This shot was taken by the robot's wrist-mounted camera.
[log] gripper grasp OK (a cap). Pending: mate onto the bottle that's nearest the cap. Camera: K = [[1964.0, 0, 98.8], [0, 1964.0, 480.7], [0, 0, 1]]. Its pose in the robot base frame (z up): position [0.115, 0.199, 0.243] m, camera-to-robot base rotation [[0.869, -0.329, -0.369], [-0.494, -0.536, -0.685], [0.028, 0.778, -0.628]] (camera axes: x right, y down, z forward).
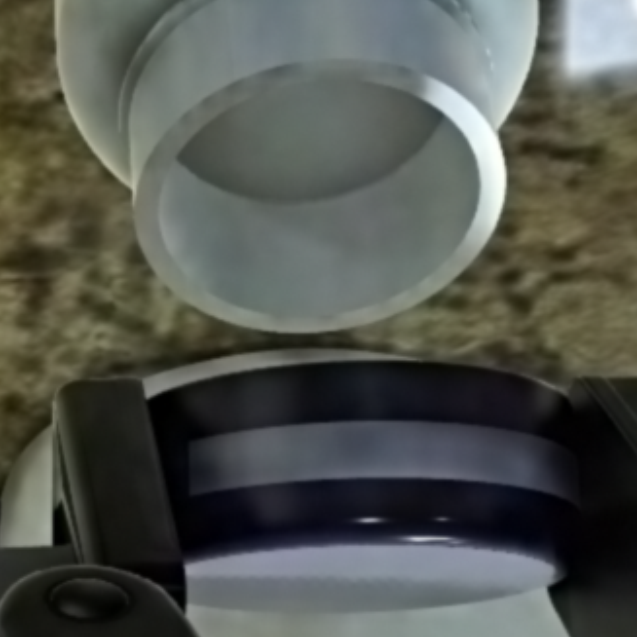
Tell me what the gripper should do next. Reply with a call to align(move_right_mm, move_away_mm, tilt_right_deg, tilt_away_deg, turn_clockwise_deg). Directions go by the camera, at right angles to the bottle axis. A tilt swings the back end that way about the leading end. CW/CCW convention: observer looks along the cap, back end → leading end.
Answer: align(0.5, -1.9, 6, -26, 0)
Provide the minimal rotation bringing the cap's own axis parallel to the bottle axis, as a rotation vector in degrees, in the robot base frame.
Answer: [-22, 14, 0]
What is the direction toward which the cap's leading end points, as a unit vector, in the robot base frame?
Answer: [0.23, 0.38, -0.90]
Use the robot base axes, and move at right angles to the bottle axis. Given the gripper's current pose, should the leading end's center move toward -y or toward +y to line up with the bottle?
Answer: +y
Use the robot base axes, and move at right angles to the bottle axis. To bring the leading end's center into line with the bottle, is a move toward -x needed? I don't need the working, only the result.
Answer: No
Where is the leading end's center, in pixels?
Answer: (344, 419)
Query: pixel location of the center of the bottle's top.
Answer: (318, 205)
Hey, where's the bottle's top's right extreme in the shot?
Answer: (507, 176)
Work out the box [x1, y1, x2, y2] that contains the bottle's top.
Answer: [132, 57, 505, 334]
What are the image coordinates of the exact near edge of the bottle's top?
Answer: (298, 60)
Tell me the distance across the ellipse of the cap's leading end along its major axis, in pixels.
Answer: 451 px
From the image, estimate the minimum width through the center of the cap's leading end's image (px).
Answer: 110 px
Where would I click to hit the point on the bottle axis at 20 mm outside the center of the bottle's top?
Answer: (340, 358)
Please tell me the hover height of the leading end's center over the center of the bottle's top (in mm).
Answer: 25.5 mm
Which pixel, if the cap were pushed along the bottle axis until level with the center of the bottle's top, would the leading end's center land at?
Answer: (316, 220)
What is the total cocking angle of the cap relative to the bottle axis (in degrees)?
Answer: 26 deg
